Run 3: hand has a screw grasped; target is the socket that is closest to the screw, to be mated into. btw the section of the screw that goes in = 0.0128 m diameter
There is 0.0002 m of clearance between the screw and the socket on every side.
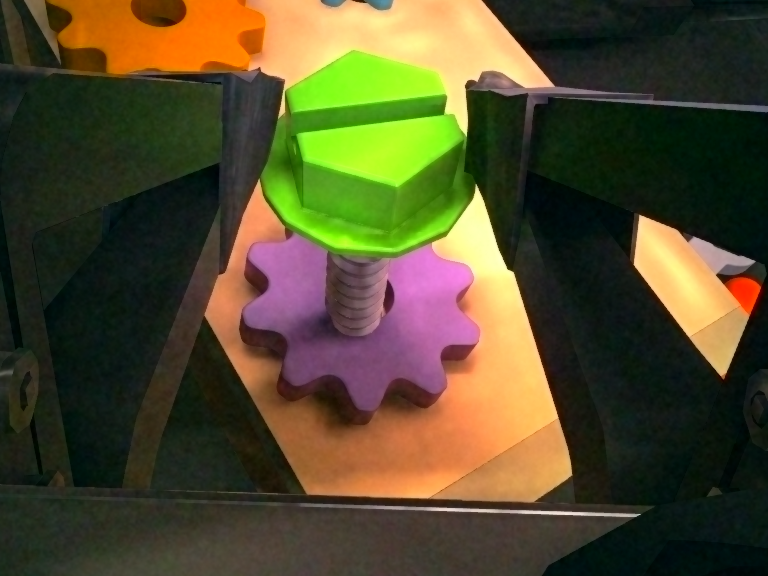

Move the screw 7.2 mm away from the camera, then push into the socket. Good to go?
Not yet. Tilt the screw's rear end 8.0 deg right, pivoting on its bottom. Then make that move, and slide it straight in.
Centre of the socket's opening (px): (364,293)
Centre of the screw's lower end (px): (355,314)
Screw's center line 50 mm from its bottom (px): (373,157)
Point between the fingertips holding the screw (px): (373,98)
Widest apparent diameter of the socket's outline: 61 px
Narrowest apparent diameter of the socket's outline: 52 px
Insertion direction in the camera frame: [-0.23, 0.49, 0.84]
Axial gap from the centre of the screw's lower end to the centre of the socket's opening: 2.2 mm
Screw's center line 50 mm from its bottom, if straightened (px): (417,166)
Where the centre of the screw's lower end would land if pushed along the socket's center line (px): (353,319)
